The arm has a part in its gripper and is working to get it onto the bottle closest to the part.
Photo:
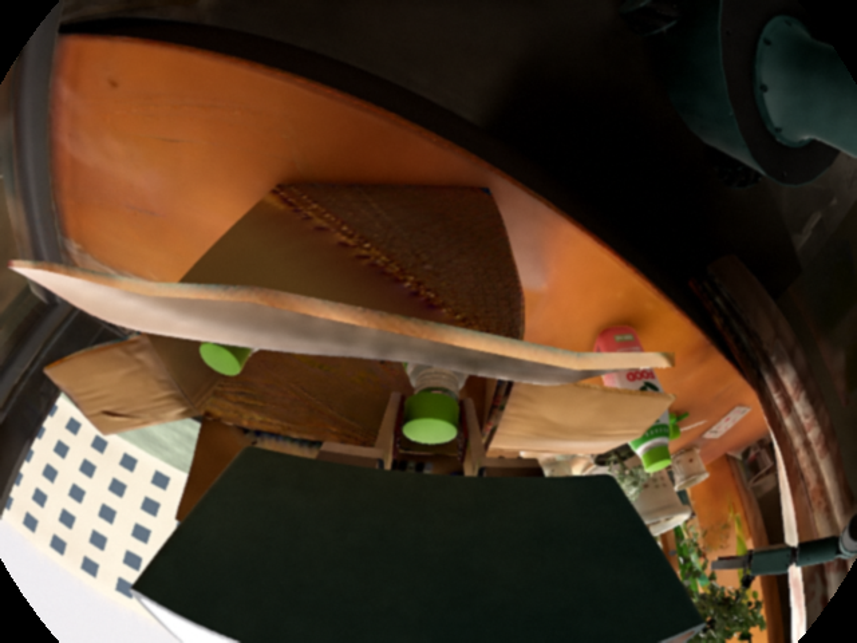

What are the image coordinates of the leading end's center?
x=431, y=407

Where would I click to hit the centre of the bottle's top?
x=436, y=399

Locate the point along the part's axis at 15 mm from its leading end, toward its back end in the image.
x=429, y=430

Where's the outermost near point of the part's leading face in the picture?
x=432, y=391

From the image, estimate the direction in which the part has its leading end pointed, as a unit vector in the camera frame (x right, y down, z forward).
[0.05, -0.68, 0.73]

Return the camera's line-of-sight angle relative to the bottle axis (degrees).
55 deg

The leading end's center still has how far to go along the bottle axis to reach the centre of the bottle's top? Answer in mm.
5.5 mm

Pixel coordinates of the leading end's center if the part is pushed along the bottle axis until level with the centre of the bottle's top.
x=431, y=399
